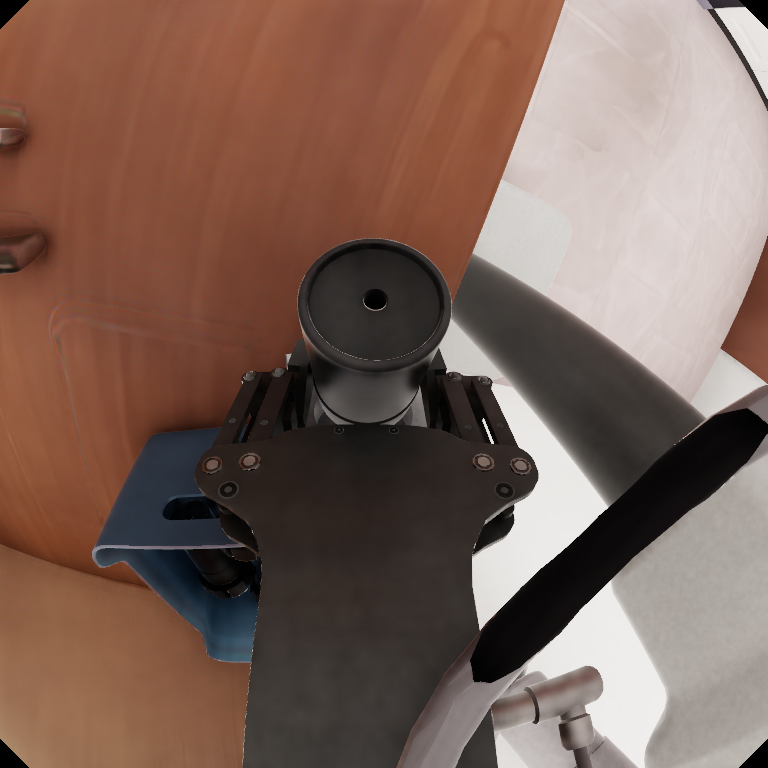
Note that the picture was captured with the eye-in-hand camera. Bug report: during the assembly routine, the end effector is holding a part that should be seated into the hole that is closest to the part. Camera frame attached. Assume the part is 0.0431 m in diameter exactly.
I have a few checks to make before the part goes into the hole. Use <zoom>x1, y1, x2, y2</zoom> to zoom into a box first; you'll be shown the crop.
<zoom>180, 150, 530, 500</zoom>
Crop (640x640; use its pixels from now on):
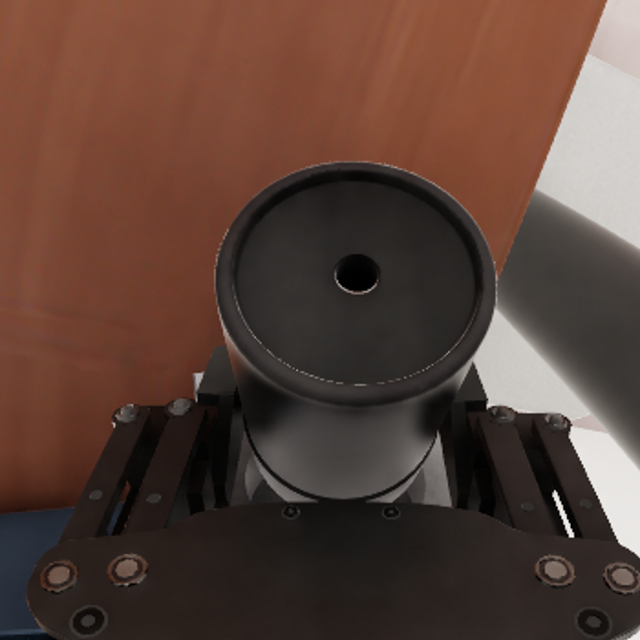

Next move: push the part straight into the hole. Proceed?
No. Tilt the part's back end 26 degrees further from the camera, pivoting on its leading end. Move the part 6.7 mm nearer to the camera. Then push it straight in.
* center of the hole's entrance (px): (336, 476)
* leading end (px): (339, 430)
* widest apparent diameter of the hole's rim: 181 px
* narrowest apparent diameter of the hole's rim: 139 px
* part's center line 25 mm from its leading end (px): (343, 394)
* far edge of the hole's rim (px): (341, 413)
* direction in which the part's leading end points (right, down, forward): [-0.08, 0.30, 0.95]
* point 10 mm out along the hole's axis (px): (338, 449)
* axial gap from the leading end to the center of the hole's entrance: 9.3 mm
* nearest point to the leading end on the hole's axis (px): (338, 451)
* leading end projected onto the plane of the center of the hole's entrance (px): (336, 456)
